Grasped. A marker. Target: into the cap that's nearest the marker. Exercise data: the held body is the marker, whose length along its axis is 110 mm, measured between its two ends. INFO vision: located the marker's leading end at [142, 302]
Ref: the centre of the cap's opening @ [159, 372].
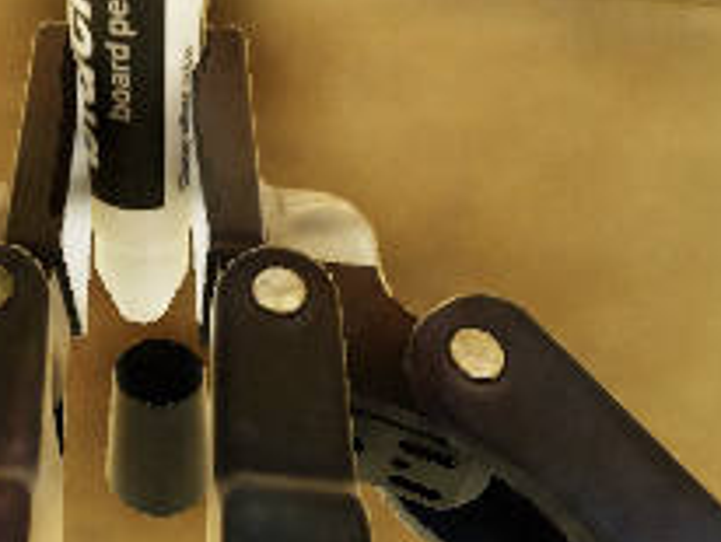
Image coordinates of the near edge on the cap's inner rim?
[160, 406]
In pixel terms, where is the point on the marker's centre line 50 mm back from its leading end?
[138, 46]
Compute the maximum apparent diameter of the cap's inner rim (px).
88 px
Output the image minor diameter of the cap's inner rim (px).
65 px
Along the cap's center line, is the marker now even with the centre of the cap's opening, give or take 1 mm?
no
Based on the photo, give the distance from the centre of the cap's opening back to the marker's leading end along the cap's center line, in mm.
12.8 mm
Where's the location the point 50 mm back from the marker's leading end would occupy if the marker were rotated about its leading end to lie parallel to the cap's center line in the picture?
[136, 21]
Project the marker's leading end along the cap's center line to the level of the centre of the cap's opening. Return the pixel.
[143, 362]
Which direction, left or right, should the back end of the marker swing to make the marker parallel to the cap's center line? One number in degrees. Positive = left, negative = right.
0
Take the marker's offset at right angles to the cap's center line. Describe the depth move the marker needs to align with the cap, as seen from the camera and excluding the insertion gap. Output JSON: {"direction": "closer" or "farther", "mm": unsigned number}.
{"direction": "closer", "mm": 2.3}
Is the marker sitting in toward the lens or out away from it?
out
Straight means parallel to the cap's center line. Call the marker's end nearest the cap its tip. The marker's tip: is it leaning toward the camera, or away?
away
